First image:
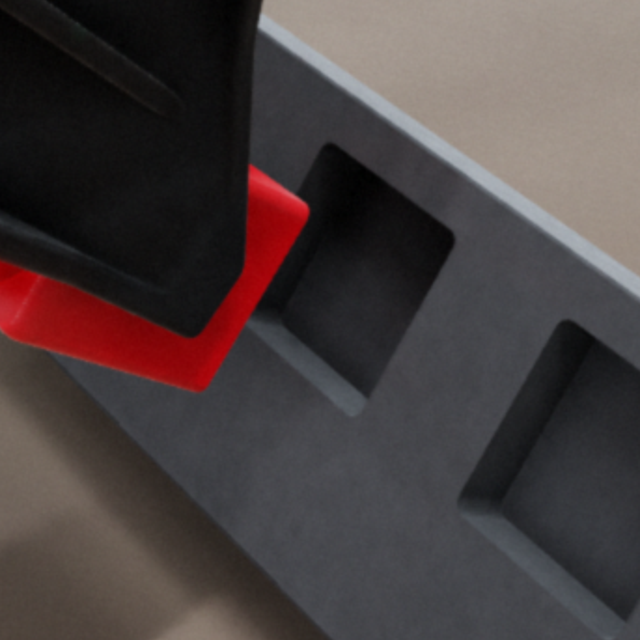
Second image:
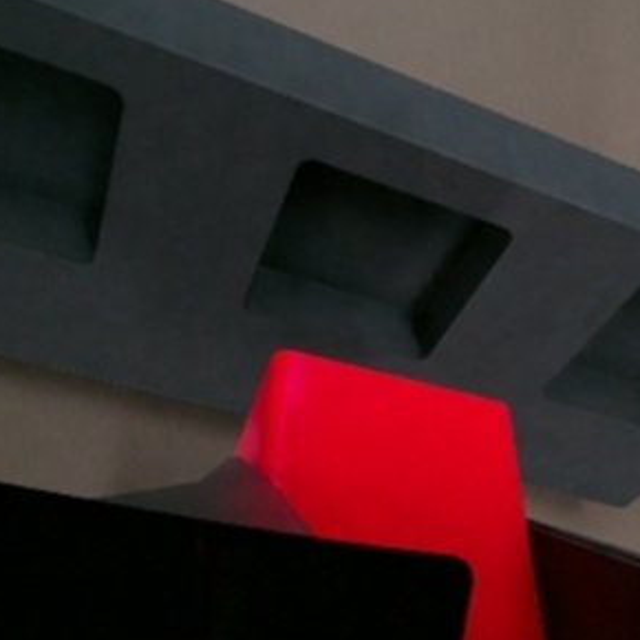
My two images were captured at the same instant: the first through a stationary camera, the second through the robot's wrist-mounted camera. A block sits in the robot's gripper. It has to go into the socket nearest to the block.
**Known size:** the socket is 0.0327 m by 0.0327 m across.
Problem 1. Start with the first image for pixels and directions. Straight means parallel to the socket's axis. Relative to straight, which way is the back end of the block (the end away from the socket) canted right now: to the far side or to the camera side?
Camera side

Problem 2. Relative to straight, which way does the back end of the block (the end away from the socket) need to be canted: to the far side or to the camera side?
Far side

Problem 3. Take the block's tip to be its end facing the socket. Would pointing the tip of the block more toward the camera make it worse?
No

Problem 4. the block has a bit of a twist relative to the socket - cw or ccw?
ccw

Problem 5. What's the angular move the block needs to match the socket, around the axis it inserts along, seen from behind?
2 degrees clockwise

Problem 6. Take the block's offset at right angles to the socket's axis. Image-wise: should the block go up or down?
Up

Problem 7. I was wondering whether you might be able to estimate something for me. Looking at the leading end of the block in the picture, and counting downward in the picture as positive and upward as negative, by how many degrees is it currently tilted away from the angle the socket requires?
+6°
